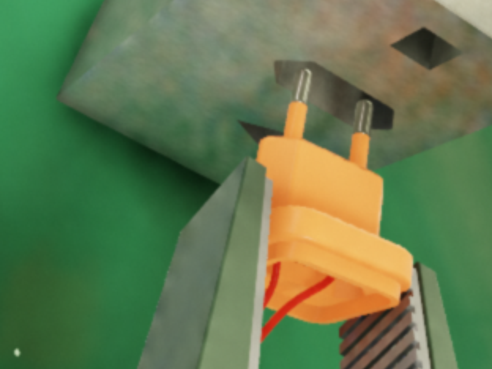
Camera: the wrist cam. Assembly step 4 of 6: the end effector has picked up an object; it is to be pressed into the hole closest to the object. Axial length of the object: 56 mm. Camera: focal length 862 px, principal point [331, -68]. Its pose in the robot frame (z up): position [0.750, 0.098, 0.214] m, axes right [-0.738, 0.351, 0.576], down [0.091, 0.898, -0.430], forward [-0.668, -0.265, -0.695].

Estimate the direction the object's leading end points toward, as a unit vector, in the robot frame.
[-0.60, -0.80, -0.05]
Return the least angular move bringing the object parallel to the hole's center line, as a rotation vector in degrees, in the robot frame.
[-2, 2, -5]
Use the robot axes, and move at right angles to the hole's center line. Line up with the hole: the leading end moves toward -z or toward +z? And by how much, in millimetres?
-z, 5.6 mm
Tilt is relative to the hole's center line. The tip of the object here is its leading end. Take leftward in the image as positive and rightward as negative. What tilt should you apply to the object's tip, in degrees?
-5.3°
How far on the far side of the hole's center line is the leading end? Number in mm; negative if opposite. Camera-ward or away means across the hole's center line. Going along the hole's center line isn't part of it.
-6.6
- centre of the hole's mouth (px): [334, 96]
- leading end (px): [335, 86]
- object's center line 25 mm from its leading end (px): [320, 190]
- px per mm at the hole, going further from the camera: 2.1
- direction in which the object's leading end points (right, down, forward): [0.13, -0.75, 0.64]
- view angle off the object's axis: 60.0°
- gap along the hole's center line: 1.3 mm
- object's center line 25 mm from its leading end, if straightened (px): [309, 188]
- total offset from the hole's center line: 6.6 mm
